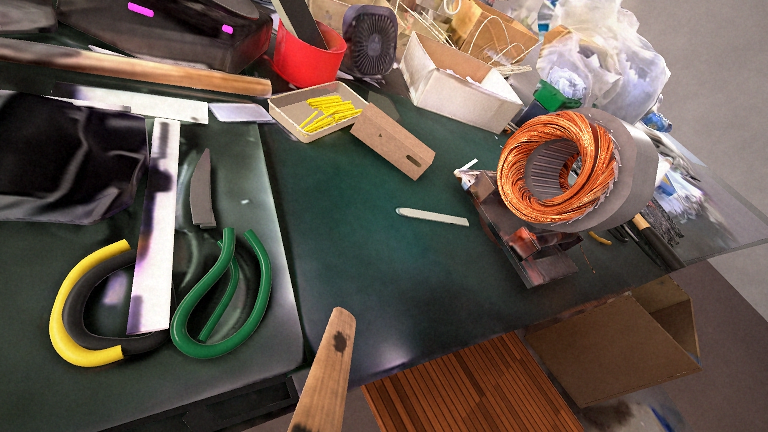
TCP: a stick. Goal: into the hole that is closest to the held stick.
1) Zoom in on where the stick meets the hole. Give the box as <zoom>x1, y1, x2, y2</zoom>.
<zoom>230, 60, 580, 410</zoom>
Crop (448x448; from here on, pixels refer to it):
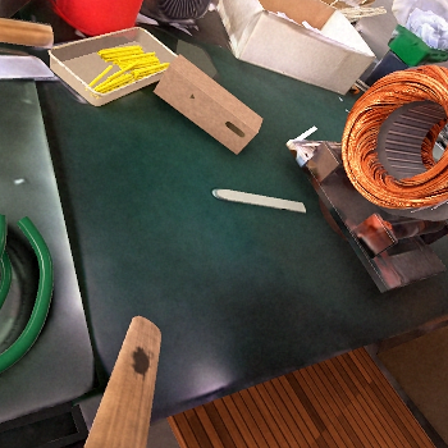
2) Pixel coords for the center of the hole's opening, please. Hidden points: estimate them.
(235, 129)
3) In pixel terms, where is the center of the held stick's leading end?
(148, 321)
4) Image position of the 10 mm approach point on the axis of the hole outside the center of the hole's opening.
(232, 133)
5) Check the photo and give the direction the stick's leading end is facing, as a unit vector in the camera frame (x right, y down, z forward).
[0.03, -0.28, 0.96]
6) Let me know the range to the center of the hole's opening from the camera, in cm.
42.3 cm
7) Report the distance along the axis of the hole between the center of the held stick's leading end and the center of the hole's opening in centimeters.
Unclear at this size: about 23.10 to 27.40 cm. A closer look would settle it.
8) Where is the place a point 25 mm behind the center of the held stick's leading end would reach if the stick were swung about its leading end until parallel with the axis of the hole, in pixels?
(132, 356)
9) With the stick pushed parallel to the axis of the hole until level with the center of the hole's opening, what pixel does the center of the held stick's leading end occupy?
(233, 138)
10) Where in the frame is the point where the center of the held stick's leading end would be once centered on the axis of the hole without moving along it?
(147, 311)
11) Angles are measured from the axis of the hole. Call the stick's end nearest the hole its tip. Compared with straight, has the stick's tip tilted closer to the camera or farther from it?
Farther from the camera.
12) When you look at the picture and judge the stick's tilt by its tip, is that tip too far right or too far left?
The tip is too far left.
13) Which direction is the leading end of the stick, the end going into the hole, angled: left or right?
left
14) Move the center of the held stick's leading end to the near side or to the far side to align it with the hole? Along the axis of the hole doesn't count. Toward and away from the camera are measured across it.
near side
